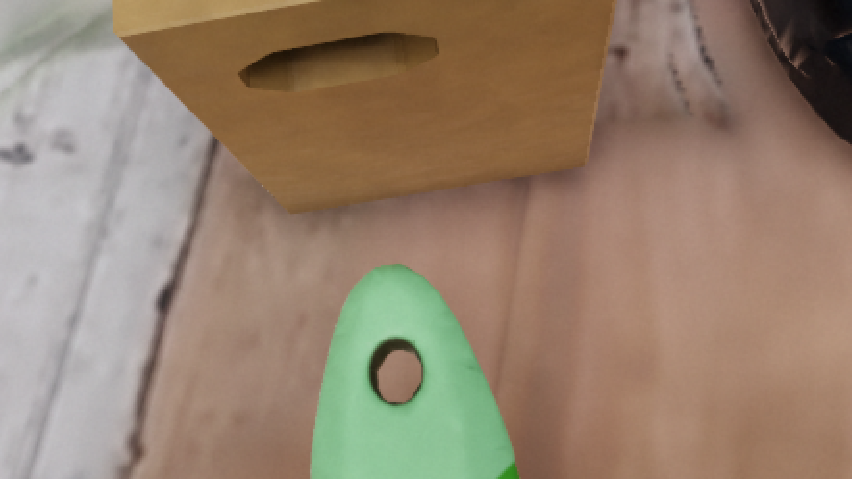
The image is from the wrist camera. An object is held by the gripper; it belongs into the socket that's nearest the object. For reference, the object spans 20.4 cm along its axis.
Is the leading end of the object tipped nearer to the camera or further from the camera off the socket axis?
further
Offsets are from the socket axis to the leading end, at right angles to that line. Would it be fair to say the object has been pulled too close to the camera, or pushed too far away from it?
pushed
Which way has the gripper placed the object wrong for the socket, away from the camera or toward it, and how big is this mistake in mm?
Away from the camera, 3.3 mm.
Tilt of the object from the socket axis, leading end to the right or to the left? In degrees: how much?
right, 1°
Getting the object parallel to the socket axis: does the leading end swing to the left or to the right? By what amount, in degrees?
left, 1°
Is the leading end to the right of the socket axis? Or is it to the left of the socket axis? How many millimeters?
right, 3.1 mm
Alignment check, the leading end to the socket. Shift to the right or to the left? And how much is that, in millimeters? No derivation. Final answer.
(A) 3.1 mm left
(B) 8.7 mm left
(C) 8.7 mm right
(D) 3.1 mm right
A
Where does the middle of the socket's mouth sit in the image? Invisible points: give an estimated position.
[339, 63]
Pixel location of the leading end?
[387, 268]
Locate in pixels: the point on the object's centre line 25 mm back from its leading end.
[410, 451]
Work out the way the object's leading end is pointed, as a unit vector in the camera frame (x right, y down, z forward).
[-0.11, -0.87, 0.49]
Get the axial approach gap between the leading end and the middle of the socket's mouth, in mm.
30.7 mm
